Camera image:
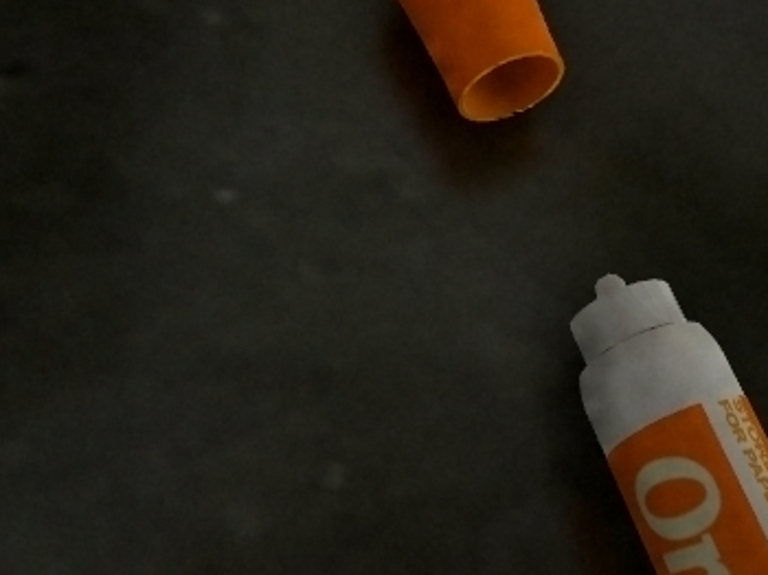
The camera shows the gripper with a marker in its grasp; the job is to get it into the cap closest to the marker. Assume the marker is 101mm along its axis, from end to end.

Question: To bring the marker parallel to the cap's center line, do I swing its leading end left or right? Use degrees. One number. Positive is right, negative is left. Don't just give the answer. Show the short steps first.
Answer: Leading end at (604, 276)
30 mm back along its center line: (719, 517)
If it were straight, that would be at (719, 517)
The difference has a component of 0.7 px left
At about 9.37 px/mm, that's 0.7 / 9.37 = 0.1 mm
Its rear end leans asin(0.1 / 30) = 0° that way
Final answer: 0
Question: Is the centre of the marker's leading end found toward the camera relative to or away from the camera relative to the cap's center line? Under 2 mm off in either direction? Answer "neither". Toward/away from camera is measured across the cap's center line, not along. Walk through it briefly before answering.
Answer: Leading end at (604, 276), cap at (511, 87)
Gap along the axis ≈ 29.4 mm
Pushed straight in, it lands at (509, 78)
Its miss has a component of 9.1 px toward the camera
Scale that way ≈ 3.67 px/mm
Offset = 9.1 / 3.67 = 2.5 mm
Final answer: Toward
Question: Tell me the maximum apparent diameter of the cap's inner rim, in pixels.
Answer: 104 px
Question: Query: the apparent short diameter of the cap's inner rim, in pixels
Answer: 49 px
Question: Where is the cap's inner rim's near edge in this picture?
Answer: (500, 64)
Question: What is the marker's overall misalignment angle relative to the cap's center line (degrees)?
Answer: 1°
